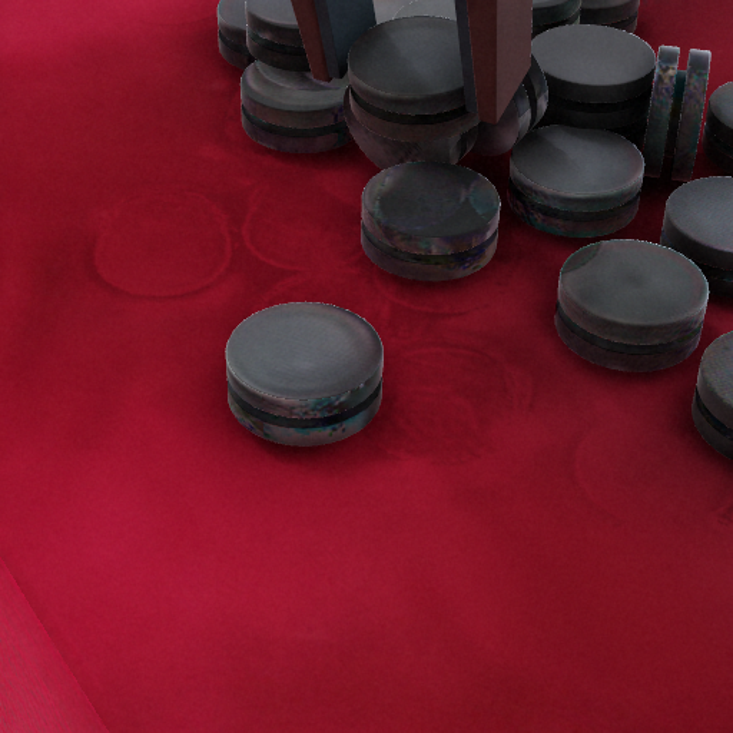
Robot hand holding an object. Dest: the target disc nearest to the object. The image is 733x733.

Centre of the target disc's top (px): [431, 197]
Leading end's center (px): [420, 100]
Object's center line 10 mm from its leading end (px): [419, 64]
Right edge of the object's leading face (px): [491, 100]
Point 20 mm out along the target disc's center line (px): [434, 124]
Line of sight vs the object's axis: 55°
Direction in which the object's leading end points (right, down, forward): [0.05, 0.71, 0.71]
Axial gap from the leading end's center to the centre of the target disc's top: 20.4 mm
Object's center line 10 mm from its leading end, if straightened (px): [422, 62]
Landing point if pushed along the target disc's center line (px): [417, 174]
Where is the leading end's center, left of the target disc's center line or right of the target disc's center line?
Left
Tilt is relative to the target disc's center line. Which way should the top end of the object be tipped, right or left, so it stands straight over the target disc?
It should be tipped right.
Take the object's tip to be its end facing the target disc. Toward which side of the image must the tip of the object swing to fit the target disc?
Left
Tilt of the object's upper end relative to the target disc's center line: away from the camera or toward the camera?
Toward
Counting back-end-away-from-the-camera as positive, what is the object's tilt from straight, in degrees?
-6 degrees
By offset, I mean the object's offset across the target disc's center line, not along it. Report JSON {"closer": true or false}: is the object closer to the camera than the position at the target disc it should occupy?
{"closer": false}
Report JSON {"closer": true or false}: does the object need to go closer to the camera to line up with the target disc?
{"closer": true}
